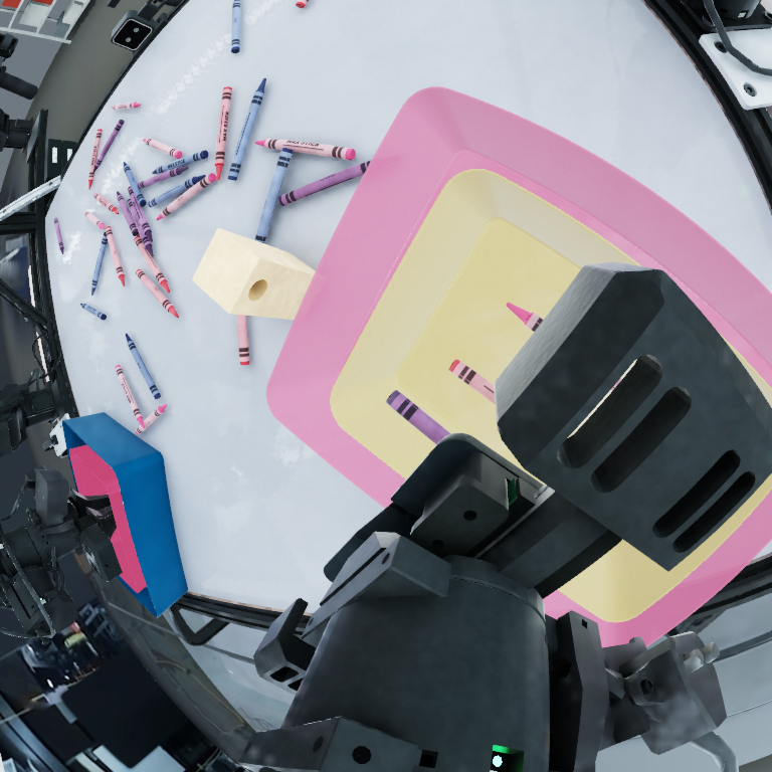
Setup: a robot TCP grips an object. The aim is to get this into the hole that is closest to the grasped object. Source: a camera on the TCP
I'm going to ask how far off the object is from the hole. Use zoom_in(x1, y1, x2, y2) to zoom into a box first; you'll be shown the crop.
zoom_in(210, 210, 480, 480)
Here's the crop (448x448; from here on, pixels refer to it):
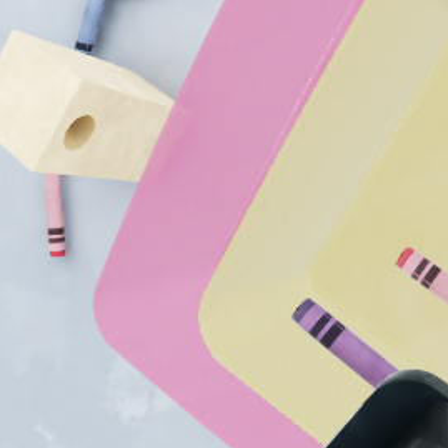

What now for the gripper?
Tilt the object's rear end 2.9 degrees nearer to the camera, pivoting on its leading end. Shift the object 3 mm nearer to the camera. Then guide it straight in.

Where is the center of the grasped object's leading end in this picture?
(299, 307)

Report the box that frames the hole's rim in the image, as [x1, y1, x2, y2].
[63, 115, 95, 150]

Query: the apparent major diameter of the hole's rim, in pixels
41 px

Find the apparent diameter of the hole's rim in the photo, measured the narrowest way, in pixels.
24 px

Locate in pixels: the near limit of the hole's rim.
(69, 125)

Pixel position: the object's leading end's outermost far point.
(300, 308)

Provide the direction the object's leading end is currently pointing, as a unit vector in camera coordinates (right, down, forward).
[-0.76, -0.63, 0.16]

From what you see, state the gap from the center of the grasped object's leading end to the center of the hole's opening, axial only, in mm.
93 mm

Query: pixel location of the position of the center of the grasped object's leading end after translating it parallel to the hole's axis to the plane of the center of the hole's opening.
(84, 136)

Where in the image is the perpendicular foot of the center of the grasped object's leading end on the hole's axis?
(297, 306)

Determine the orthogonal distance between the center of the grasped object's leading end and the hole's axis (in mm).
3 mm
